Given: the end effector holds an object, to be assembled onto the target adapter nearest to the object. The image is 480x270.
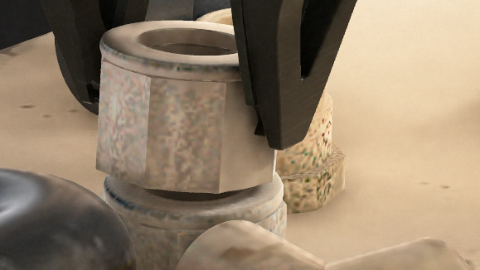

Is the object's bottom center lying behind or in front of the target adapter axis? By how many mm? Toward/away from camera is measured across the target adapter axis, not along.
behind, 1 mm
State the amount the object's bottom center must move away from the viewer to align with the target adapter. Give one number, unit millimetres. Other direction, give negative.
-1
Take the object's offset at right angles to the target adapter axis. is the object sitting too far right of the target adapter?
no
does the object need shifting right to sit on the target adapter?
yes
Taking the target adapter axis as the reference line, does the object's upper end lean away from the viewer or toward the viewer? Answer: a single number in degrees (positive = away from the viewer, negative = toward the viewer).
5
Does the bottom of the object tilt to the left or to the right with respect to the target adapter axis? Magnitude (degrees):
left, 3°
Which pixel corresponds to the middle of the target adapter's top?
(193, 180)
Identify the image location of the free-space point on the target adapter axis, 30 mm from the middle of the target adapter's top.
(195, 44)
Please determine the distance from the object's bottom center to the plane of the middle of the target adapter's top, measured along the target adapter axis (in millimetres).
3 mm
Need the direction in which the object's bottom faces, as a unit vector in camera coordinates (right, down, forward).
[-0.07, 0.96, 0.26]
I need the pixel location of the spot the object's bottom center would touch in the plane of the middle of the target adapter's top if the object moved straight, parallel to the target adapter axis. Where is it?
(185, 179)
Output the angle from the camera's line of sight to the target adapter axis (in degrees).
68°
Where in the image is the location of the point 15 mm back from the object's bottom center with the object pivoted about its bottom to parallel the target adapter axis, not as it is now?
(186, 98)
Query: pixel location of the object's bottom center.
(185, 165)
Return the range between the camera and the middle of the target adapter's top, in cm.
53.1 cm
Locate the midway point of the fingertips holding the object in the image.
(191, 114)
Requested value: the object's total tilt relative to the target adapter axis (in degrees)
6°
